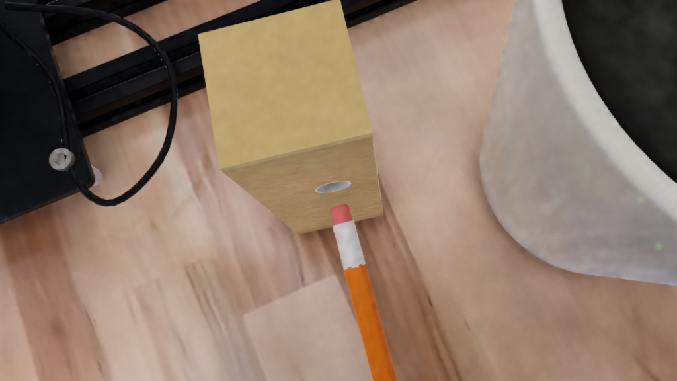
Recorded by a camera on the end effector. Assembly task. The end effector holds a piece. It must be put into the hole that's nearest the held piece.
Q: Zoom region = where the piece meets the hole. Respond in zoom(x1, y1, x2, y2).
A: zoom(250, 160, 390, 300)
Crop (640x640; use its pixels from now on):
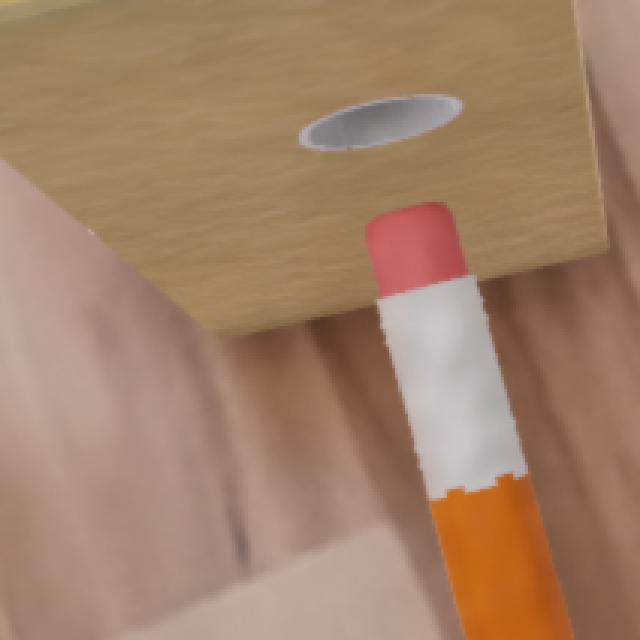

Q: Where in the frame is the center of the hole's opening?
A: (380, 122)

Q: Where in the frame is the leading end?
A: (404, 209)

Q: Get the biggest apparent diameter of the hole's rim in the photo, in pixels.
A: 151

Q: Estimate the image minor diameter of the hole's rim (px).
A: 39

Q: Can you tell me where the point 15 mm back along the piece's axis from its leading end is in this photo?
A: (461, 421)

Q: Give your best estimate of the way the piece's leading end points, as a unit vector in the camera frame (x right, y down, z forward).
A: [-0.26, -0.96, 0.07]

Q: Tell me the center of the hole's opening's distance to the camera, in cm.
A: 16.6 cm

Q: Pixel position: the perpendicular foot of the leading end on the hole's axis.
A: (399, 211)

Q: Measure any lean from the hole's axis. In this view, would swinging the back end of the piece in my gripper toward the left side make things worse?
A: No

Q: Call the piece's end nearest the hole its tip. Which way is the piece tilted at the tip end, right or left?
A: Left

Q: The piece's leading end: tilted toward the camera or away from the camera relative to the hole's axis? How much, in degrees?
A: 10 degrees toward

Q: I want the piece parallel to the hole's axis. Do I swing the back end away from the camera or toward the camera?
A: toward
